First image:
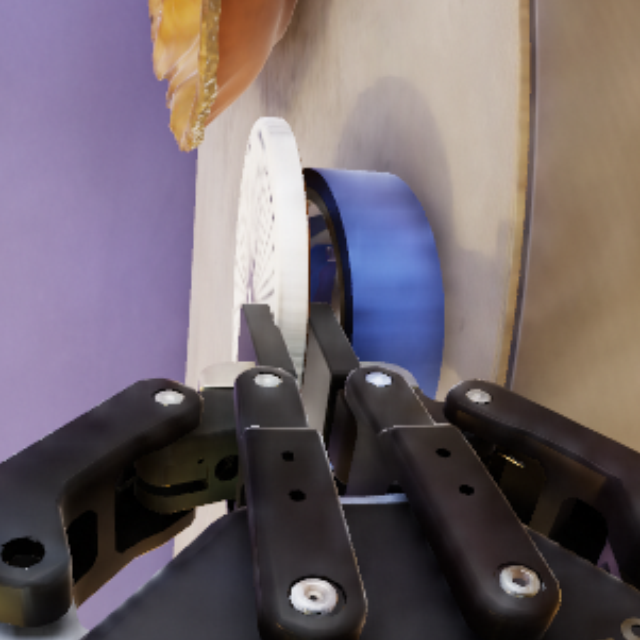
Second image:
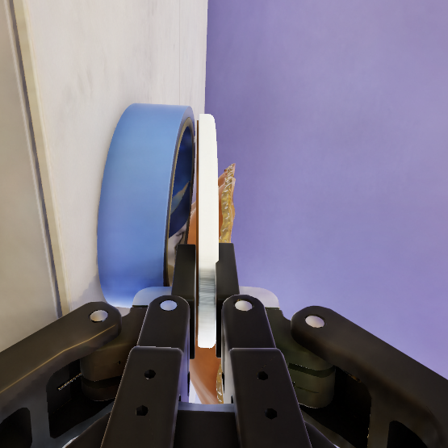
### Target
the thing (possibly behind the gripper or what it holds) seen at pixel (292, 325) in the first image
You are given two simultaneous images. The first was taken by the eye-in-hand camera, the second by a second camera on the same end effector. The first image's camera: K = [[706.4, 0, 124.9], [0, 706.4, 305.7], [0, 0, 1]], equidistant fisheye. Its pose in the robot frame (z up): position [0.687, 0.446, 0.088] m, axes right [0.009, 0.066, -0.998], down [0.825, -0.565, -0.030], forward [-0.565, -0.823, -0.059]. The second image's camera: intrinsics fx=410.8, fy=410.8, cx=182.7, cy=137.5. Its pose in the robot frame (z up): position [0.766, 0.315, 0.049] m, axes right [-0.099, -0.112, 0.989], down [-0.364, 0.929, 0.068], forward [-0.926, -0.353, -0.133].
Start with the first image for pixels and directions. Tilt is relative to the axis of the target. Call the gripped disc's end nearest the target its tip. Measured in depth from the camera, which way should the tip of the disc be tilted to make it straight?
Away from the camera
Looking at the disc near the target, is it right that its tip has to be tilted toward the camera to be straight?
No
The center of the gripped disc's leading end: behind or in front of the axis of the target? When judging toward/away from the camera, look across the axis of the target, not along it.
in front
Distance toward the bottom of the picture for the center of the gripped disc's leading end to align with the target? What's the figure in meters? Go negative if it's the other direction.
0.008
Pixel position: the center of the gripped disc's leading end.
(276, 298)
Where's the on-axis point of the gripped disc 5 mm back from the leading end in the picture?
(259, 297)
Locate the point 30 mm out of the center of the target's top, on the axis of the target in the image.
(194, 323)
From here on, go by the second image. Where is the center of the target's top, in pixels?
(183, 204)
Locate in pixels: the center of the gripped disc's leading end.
(196, 224)
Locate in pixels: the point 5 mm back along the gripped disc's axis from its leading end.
(207, 224)
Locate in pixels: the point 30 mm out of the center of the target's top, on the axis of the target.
(247, 210)
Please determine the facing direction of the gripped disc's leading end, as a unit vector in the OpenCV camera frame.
[-1.00, 0.00, 0.03]
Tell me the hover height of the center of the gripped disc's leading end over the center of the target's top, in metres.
0.007
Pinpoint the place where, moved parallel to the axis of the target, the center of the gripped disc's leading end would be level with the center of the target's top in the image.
(182, 222)
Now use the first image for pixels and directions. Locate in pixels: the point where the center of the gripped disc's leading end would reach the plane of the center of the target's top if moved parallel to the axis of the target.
(297, 299)
